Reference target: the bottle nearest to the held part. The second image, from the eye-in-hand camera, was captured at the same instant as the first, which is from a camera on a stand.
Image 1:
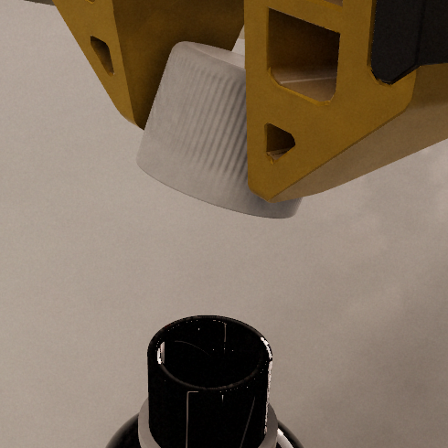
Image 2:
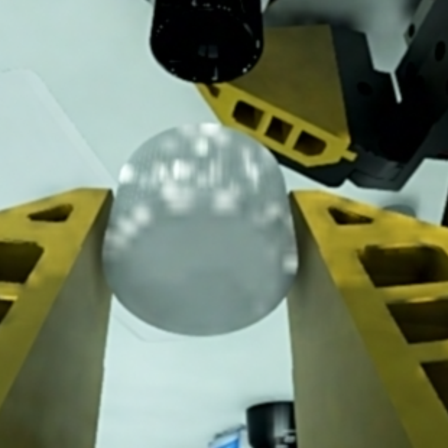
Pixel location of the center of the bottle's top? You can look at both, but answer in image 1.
(209, 353)
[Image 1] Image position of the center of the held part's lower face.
(215, 184)
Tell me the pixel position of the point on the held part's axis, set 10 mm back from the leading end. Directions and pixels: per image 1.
(236, 125)
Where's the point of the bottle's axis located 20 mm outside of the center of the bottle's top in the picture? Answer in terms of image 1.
(211, 265)
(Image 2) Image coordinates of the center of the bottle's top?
(206, 45)
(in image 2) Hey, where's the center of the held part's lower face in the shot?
(202, 197)
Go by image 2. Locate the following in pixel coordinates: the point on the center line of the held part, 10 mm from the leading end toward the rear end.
(200, 233)
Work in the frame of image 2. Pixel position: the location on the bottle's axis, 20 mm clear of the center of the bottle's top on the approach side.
(203, 121)
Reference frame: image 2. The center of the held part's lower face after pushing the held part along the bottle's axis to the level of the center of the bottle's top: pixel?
(208, 45)
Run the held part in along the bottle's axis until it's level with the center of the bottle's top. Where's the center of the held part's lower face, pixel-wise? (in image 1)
(210, 354)
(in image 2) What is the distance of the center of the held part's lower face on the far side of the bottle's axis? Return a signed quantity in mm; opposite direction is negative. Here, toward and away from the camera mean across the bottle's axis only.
0
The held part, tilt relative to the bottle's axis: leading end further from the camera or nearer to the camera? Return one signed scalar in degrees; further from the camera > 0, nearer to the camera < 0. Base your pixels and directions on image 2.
24
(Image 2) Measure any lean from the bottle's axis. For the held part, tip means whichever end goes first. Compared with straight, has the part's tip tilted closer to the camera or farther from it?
Farther from the camera.
